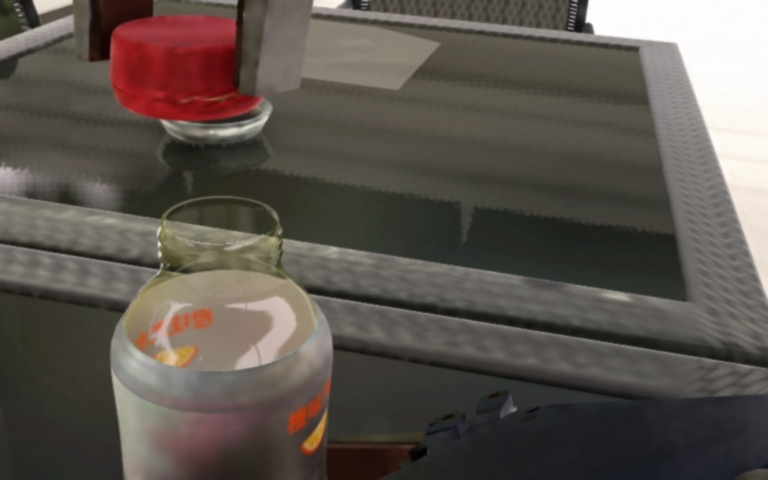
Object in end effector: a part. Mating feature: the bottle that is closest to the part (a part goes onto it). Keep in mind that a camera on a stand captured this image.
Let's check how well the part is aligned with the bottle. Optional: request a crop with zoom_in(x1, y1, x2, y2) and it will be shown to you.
zoom_in(40, 0, 430, 390)
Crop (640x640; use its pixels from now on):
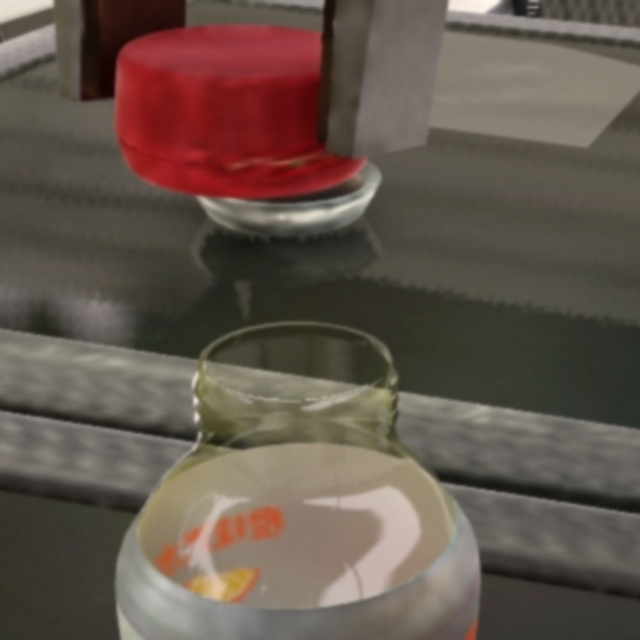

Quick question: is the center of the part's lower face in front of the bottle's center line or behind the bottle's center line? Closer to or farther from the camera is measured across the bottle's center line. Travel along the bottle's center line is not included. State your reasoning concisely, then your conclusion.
Bottom at [248, 162], bottle at [296, 359]
Gap along the axis ≈ 25.8 mm
Pushed straight on, it lands at [254, 312]
Its miss has a component of 48.1 px away from the viewer
Scale that way ≈ 2.55 px/mm
Offset = 48.1 / 2.55 = 18.9 mm
Answer: behind

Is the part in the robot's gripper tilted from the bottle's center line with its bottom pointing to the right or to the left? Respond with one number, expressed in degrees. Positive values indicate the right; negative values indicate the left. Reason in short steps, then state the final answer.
Bottom at [248, 162]
10 mm back along its center line: [245, 100]
If it were straight, that would be at [245, 100]
The difference has a component of 0.3 px to the left
At about 6.62 px/mm, that's 0.3 / 6.62 = 0.0 mm
Its top leans asin(0.0 / 10) = 0° that way
Answer: 0
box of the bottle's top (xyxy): [197, 321, 392, 403]
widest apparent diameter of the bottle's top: 195 px
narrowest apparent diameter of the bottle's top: 81 px
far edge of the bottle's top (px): [293, 321]
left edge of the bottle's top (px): [196, 362]
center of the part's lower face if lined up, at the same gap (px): [291, 201]
